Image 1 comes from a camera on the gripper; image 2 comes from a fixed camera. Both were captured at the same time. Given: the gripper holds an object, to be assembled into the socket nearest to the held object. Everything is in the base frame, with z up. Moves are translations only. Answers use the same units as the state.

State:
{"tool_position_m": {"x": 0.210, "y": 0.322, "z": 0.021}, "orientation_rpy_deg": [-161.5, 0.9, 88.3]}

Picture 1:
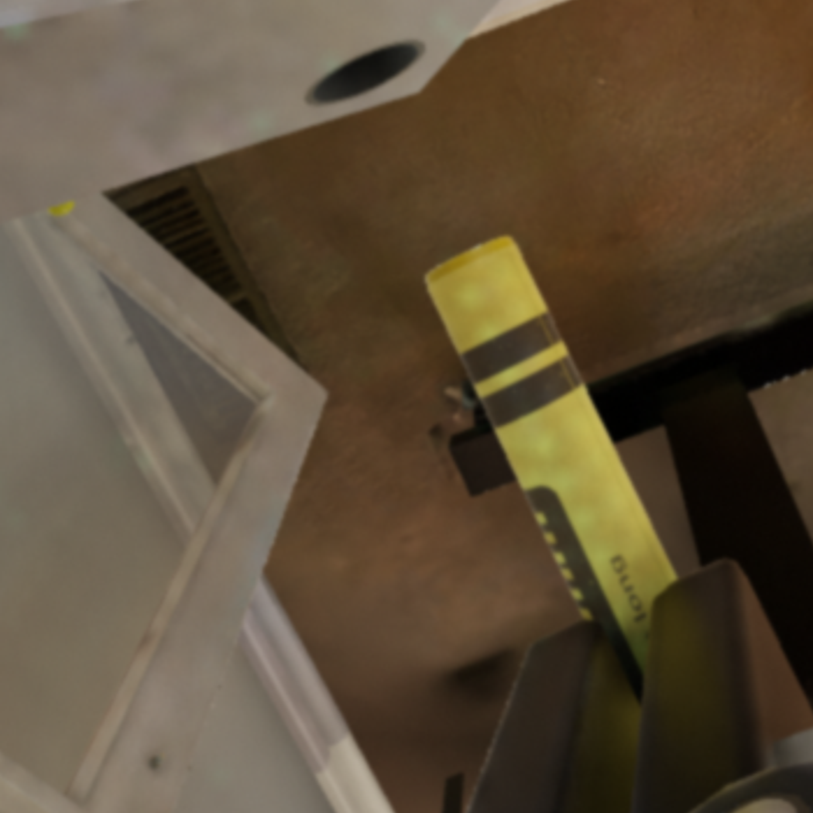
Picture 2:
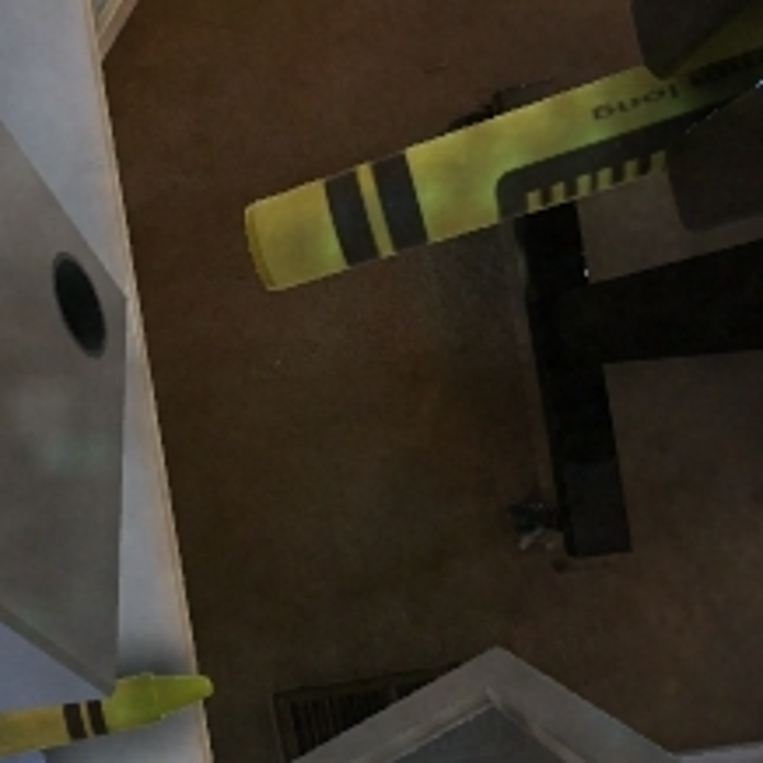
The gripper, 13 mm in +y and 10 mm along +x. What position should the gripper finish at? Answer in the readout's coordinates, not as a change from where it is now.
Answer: {"x": 0.220, "y": 0.335, "z": 0.021}
